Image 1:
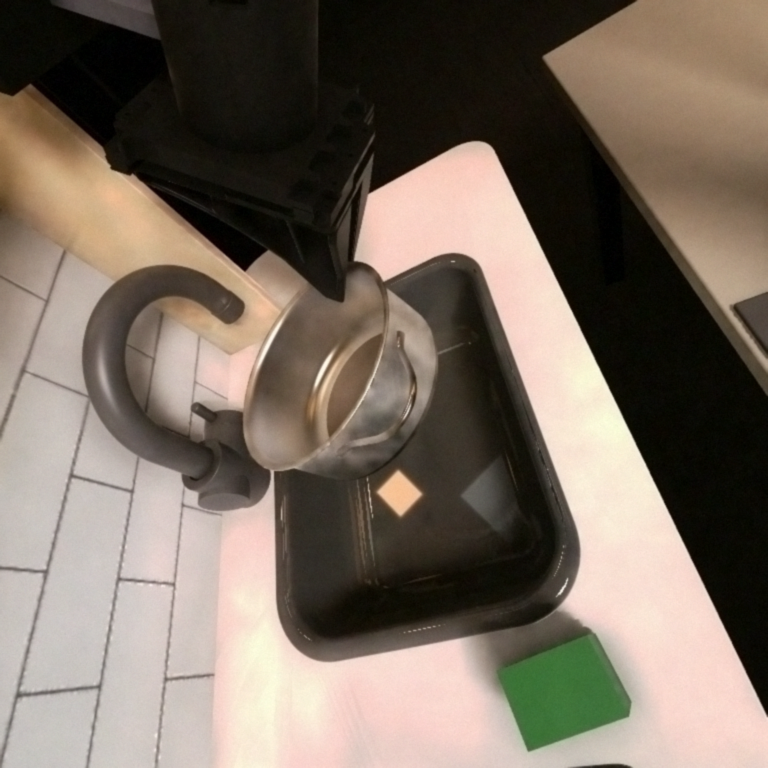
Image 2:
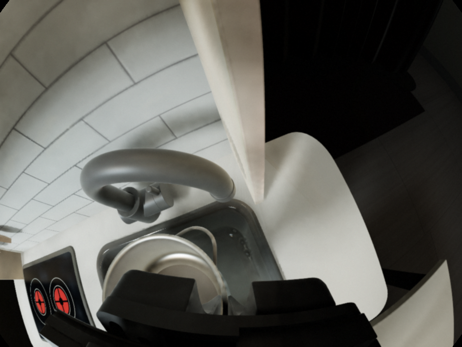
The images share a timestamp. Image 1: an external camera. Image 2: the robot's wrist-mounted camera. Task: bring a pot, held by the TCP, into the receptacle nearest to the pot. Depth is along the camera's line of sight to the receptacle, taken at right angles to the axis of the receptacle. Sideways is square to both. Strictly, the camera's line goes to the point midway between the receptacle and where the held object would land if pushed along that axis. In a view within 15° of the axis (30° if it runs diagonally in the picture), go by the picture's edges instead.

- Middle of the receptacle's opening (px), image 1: (386, 427)
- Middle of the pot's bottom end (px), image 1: (372, 393)
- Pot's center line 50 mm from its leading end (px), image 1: (307, 360)
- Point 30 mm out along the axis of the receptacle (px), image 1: (363, 410)
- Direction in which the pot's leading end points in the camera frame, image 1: [0.68, 0.37, 0.63]
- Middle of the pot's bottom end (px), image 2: (179, 302)
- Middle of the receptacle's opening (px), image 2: (175, 297)
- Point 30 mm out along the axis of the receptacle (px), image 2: (163, 304)
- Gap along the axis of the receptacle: 21.1 mm
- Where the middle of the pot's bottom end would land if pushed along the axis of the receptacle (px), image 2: (187, 297)
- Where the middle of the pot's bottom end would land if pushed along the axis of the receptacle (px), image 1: (387, 406)
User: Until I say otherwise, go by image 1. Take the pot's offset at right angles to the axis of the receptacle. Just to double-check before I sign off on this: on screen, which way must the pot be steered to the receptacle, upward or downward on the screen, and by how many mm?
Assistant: Downward, 11.2 mm
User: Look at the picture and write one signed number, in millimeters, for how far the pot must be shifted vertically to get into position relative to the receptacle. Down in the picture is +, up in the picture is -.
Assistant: +11.2 mm
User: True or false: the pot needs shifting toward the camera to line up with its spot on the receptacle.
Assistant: True
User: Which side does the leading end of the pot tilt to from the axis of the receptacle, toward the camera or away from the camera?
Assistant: Toward
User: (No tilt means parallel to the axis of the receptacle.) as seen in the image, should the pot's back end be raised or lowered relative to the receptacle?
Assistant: it should be raised.
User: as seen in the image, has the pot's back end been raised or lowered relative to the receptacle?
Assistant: it's been lowered.
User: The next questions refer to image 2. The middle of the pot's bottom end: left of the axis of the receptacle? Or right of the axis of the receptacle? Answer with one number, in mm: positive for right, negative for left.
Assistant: +14.9
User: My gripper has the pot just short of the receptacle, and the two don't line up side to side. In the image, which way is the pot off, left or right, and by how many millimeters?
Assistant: Right, 14.9 mm
